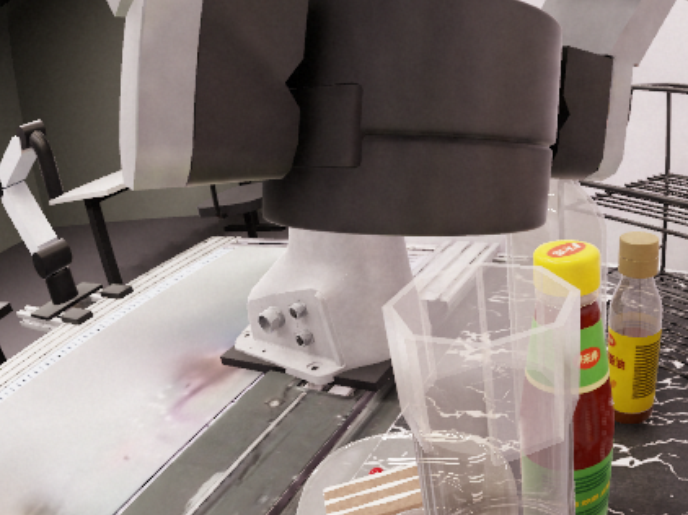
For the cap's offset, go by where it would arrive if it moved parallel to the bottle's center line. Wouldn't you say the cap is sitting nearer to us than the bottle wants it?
Yes
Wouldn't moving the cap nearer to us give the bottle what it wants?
No
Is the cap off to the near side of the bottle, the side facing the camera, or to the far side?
near
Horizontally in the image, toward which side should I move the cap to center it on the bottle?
The right.
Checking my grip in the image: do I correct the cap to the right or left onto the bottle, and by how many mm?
Right, 8.8 mm
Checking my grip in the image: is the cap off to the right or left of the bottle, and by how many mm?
Left, 8.8 mm
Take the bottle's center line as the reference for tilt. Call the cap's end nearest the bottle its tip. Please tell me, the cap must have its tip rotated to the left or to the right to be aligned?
To the right.
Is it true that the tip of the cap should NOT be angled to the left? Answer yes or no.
yes
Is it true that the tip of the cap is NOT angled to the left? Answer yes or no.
no
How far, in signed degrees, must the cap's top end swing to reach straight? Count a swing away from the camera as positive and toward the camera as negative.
-9°
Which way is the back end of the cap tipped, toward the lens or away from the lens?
Away from the lens
